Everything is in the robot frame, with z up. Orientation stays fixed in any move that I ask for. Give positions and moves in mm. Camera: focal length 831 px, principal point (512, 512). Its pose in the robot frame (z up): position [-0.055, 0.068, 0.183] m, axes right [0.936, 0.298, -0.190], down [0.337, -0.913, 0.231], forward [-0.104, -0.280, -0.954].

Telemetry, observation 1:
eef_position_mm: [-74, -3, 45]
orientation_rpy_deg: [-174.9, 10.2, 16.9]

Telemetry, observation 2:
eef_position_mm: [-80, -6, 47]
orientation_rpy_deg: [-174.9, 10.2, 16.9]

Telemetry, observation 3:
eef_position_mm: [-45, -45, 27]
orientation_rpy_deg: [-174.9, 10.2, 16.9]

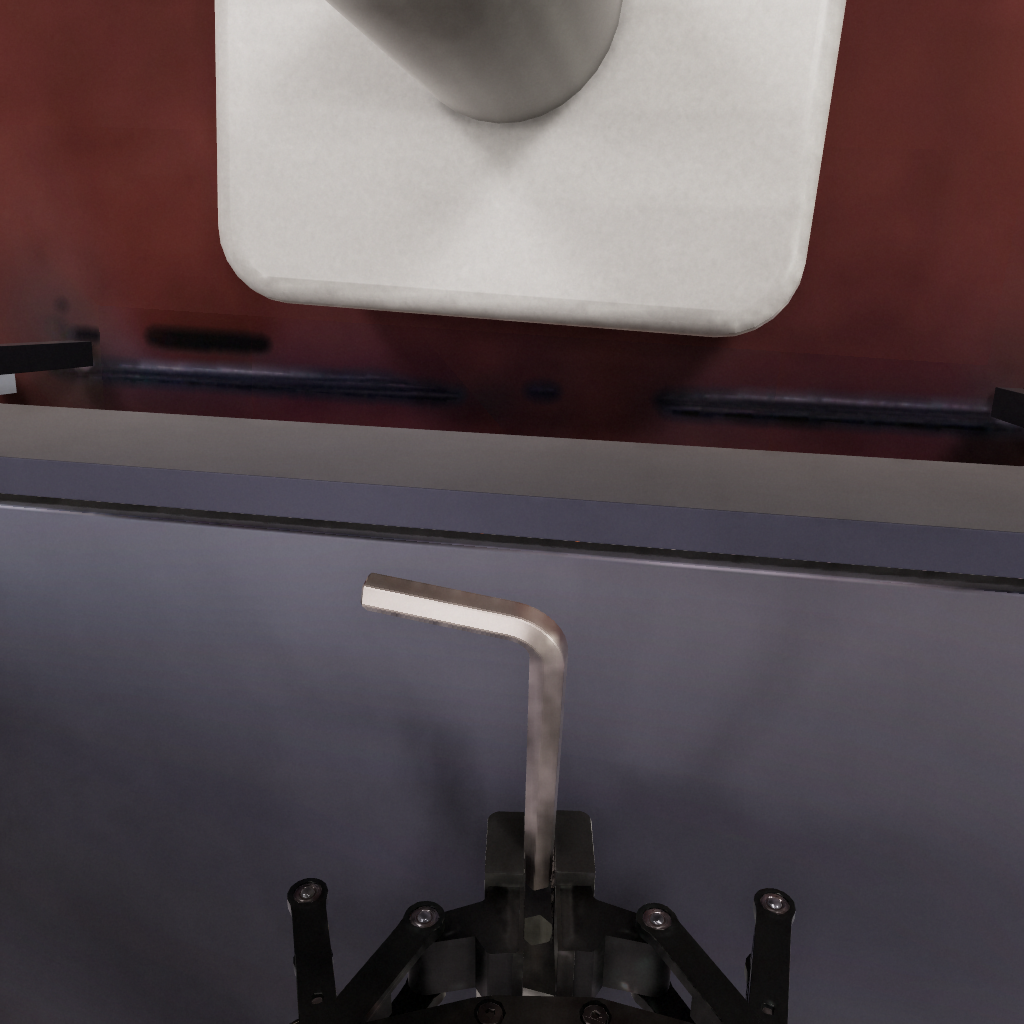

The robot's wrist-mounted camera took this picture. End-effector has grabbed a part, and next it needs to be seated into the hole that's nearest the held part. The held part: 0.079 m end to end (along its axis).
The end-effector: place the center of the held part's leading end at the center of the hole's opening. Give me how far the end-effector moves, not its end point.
[3, -10, 3]
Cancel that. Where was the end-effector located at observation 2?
[-80, -6, 47]
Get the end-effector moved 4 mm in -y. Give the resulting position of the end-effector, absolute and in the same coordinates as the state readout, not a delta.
[-45, -49, 27]
